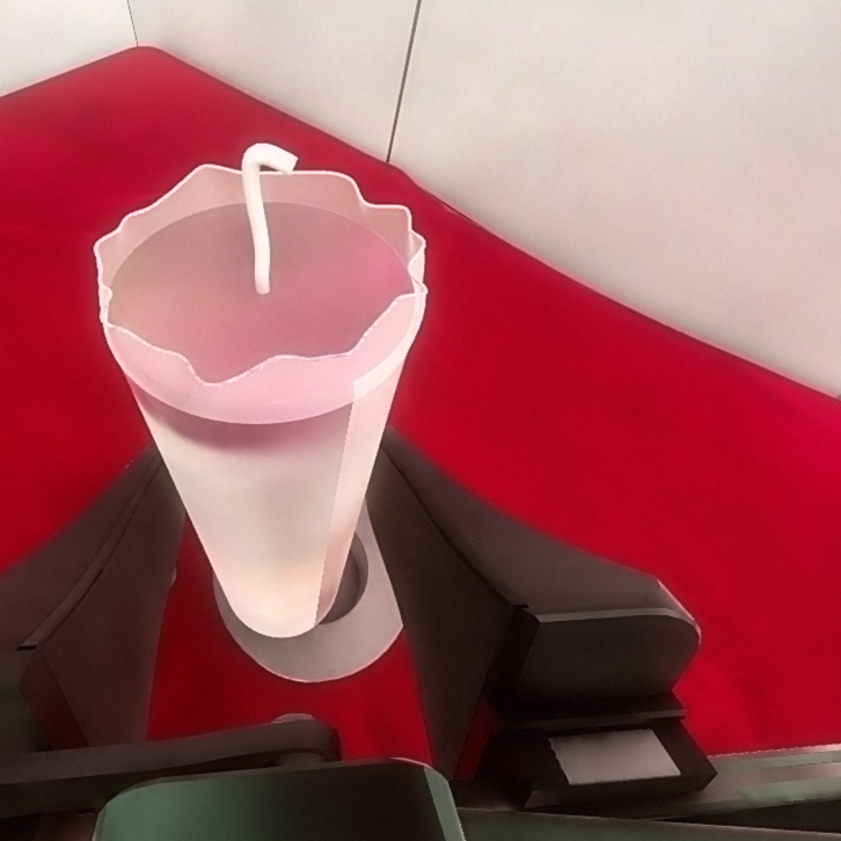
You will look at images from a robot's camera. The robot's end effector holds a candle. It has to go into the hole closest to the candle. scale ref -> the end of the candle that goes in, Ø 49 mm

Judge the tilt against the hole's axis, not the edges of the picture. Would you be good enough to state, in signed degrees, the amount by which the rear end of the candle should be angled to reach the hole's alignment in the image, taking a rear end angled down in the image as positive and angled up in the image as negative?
+5°
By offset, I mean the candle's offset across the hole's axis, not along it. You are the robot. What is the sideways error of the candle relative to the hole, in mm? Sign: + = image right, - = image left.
-14 mm
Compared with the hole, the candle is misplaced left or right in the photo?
Left
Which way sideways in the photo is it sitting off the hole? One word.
left
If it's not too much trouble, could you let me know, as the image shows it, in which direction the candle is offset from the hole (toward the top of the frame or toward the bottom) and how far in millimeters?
Toward the bottom of the frame, 7 mm
